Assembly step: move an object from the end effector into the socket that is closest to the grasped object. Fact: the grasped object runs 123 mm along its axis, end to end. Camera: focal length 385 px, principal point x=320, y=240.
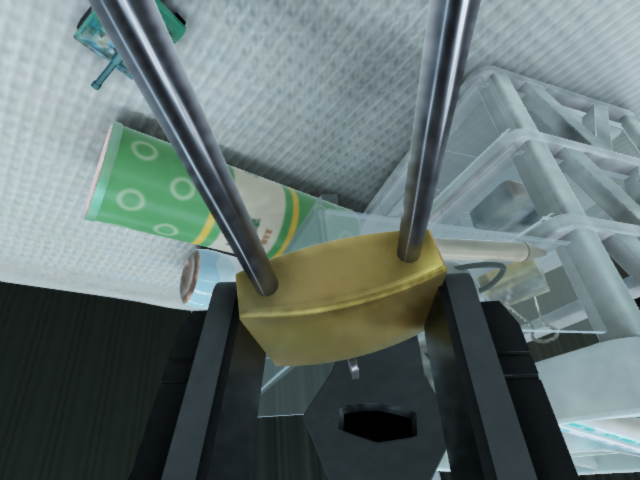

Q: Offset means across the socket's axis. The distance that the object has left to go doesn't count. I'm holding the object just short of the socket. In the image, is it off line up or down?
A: up
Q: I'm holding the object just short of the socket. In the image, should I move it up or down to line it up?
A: down
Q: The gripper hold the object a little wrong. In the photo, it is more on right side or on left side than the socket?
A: Left side
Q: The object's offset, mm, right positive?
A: -7 mm
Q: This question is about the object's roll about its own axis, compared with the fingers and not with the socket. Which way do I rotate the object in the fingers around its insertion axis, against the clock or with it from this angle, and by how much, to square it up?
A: With the clock, 12°
